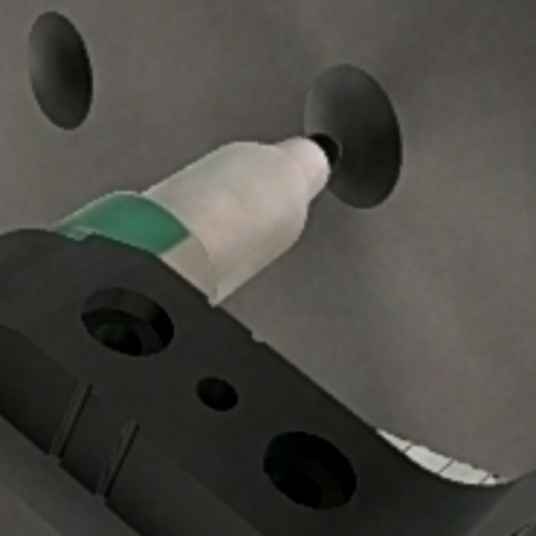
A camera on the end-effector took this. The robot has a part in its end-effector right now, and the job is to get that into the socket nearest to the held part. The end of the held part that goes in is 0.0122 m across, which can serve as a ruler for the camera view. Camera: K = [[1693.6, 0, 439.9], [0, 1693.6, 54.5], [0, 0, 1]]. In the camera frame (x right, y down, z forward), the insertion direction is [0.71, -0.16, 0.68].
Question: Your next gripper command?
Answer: Swing the part's back end 11.4 deg up in the image and 16.5 deg away from the camera, pivoting on its leading end. Move the part 0.23 cm toward the camera. Then slide it straight in.
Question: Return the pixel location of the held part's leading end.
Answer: (336, 143)
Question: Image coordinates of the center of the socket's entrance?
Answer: (351, 136)
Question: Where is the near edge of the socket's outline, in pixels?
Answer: (398, 124)
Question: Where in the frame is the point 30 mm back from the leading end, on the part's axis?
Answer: (174, 251)
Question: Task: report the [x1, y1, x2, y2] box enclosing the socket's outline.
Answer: [304, 64, 402, 208]
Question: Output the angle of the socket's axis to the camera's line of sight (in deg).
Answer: 50.4 deg
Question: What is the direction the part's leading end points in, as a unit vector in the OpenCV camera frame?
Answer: [0.44, -0.29, 0.85]
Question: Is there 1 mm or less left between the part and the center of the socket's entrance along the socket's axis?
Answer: Yes
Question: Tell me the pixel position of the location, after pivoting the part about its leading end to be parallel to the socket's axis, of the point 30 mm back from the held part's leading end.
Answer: (95, 204)
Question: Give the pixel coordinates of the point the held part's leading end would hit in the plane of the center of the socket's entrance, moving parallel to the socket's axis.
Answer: (339, 142)
